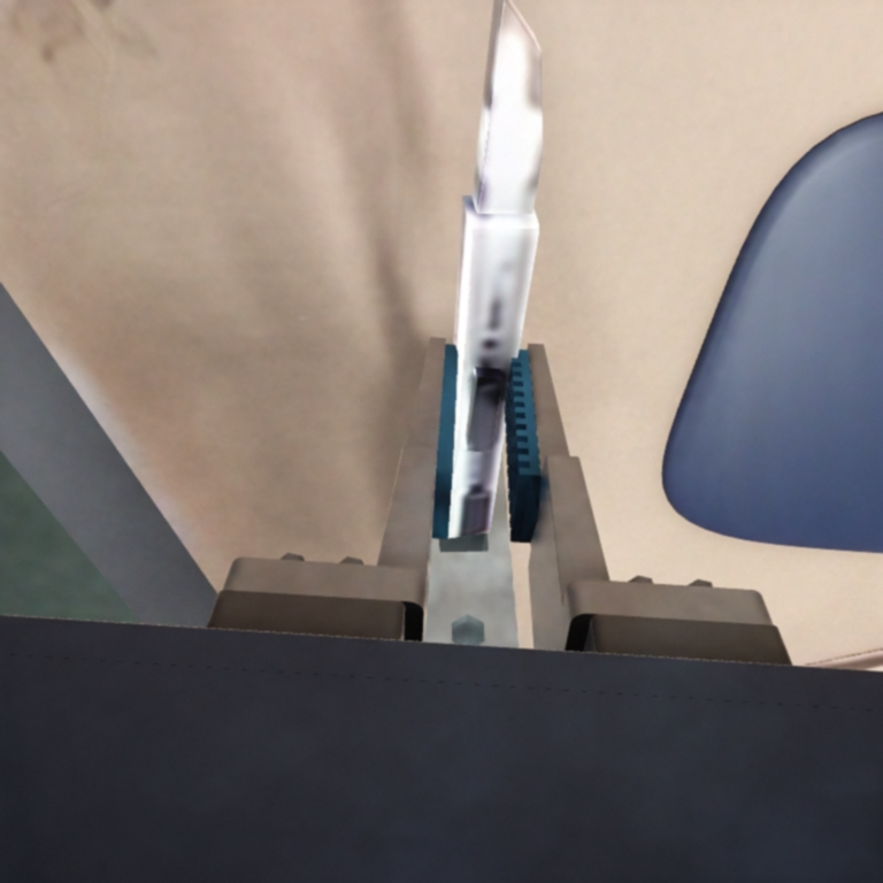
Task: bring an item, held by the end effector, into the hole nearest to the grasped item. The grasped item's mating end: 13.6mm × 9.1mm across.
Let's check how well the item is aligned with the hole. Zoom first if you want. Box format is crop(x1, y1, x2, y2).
crop(400, 420, 570, 590)
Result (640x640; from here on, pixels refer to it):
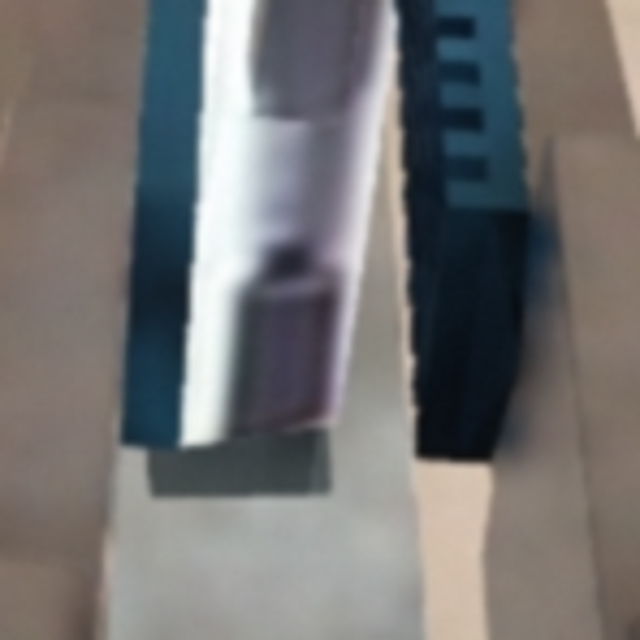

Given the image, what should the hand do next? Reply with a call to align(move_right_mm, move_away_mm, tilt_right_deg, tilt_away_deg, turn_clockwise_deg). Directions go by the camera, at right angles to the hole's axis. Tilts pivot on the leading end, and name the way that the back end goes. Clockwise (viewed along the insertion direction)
align(-0.6, -0.4, -1, 1, 9)

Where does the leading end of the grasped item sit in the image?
(248, 395)

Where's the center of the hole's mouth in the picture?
(237, 437)

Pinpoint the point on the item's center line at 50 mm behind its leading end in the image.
(292, 59)

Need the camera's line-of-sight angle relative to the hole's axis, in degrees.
28 deg

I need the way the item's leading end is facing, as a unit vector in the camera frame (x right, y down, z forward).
[-0.03, 0.55, 0.83]

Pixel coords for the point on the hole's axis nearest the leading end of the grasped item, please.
(241, 399)

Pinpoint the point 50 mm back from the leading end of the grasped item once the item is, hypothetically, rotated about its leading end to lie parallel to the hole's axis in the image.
(280, 51)
